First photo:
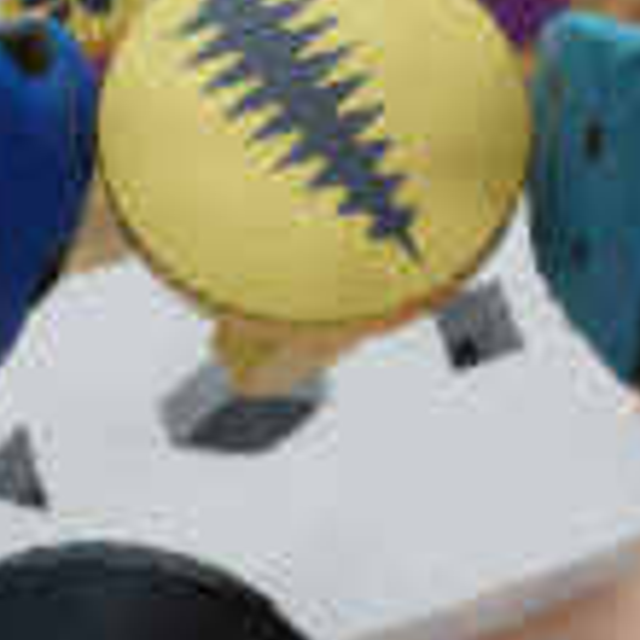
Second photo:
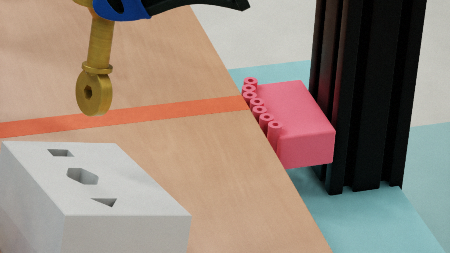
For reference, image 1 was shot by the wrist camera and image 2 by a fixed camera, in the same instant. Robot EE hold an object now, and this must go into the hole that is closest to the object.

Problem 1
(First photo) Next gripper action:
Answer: Shift the object 10.7 mm to the left. Then slide it straight in.

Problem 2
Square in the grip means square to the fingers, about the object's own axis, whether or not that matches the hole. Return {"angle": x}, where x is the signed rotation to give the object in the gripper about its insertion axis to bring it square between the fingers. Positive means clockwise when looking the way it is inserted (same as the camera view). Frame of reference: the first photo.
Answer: {"angle": 33}

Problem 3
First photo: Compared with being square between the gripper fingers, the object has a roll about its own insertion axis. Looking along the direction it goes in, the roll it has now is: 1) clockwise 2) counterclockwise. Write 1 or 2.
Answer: 2
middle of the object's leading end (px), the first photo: [312, 344]
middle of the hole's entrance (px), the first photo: [245, 400]
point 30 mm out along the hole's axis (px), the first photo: [238, 350]
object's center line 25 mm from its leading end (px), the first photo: [312, 287]
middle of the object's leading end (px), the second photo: [90, 115]
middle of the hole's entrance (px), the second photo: [82, 176]
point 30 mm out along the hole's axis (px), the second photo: [89, 127]
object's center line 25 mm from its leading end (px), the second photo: [96, 73]
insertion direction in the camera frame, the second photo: [-0.15, 0.95, 0.27]
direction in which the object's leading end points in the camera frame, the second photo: [-0.15, 0.95, 0.28]
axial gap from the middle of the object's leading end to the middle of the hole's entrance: 34.2 mm
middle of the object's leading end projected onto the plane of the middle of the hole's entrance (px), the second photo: [83, 170]
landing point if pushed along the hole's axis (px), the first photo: [309, 402]

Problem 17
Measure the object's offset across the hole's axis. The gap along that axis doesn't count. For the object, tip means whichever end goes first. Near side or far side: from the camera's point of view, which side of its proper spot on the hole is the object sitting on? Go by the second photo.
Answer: Far side

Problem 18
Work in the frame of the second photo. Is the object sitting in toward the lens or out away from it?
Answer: out
